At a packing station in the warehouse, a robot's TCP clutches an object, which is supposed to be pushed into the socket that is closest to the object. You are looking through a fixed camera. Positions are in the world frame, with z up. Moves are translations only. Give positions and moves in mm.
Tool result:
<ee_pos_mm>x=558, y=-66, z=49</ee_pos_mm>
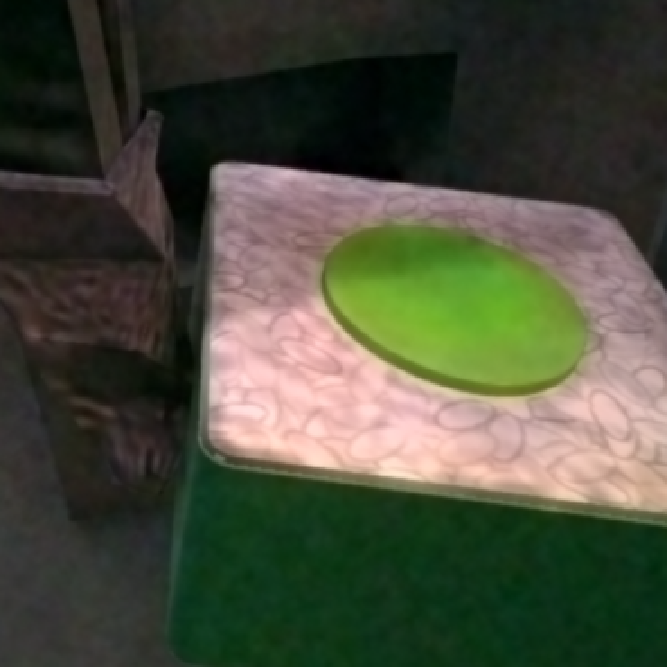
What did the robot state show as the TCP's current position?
x=558, y=-66, z=49
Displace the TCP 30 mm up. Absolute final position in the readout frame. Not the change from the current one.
x=558, y=-66, z=79
